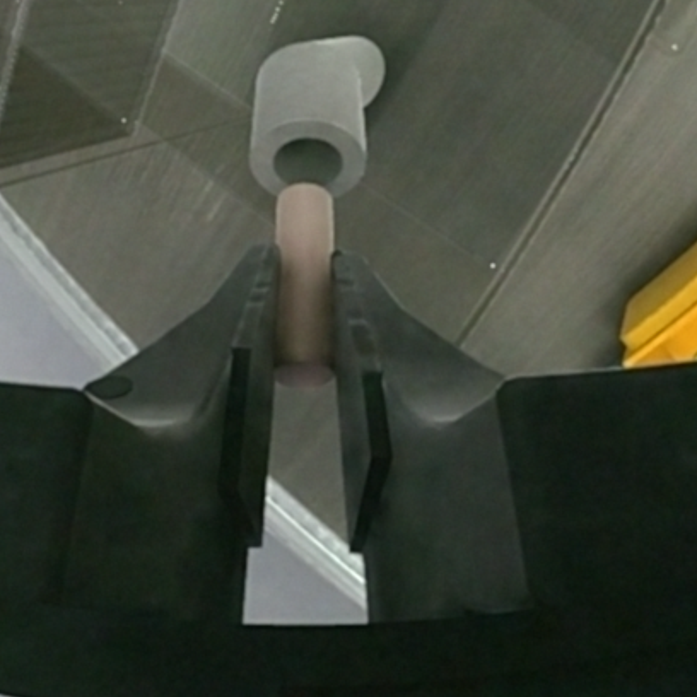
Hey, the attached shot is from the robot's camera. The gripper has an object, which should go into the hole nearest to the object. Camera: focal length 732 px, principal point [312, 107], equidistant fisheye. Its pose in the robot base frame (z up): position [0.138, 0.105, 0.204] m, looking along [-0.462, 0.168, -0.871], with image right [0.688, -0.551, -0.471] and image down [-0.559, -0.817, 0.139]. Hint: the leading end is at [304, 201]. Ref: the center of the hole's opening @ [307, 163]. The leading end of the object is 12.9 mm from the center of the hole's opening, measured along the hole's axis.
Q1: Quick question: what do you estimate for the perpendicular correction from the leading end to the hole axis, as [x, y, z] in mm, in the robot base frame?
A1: [0.1, -0.6, -0.6]

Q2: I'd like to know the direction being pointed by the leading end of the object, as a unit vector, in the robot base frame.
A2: [0.03, 0.67, -0.74]

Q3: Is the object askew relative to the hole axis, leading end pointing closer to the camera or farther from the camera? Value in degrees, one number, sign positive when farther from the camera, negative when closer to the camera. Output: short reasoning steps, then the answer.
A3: Leading end at [304, 201]
30 mm back along its center line: [303, 314]
If it were straight, that would be at [303, 311]
The difference has a component of 3.6 px farther from the camera
At about 2.8 px/mm, that's 3.6 / 2.8 = 1.3 mm
Its back end leans asin(1.3 / 30) = 2° that way, so its leading end points closer to the camera
Answer: -2
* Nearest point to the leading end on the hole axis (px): [307, 203]
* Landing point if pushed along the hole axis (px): [305, 162]
